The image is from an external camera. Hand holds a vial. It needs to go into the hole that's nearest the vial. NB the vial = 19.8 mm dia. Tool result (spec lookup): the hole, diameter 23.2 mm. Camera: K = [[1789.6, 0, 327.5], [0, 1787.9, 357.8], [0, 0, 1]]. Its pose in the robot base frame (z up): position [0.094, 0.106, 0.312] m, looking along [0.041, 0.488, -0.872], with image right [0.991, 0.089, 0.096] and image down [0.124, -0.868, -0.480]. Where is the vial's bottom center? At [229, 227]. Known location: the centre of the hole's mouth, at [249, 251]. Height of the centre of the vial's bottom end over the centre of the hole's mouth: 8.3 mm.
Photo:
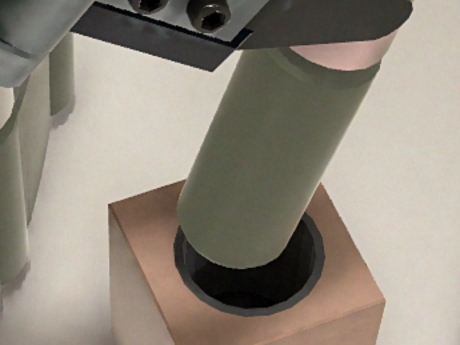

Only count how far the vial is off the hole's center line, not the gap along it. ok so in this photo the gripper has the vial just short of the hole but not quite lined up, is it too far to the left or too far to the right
too far to the left
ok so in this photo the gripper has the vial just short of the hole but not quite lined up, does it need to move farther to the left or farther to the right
farther to the right
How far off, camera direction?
0.8 mm too close to the camera.
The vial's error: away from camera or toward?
Toward the camera.
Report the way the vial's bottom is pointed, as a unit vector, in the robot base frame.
[-0.23, -0.13, -0.96]
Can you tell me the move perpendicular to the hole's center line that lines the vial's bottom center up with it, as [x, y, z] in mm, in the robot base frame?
[3.8, 0.9, 0.0]
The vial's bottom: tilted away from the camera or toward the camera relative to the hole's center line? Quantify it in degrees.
7° toward
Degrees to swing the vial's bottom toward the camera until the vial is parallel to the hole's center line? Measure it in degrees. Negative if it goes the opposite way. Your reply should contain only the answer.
-7
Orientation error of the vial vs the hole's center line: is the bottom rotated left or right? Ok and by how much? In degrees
14° left
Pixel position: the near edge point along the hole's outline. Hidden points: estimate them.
[244, 308]
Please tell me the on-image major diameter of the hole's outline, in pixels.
132
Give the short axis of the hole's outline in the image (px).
111
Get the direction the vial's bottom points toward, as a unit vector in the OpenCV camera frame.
[-0.33, 0.55, 0.77]
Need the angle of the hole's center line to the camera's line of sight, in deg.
32
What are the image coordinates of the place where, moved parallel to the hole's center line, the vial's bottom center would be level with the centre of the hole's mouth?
[227, 252]
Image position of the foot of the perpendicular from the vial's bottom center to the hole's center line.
[252, 225]
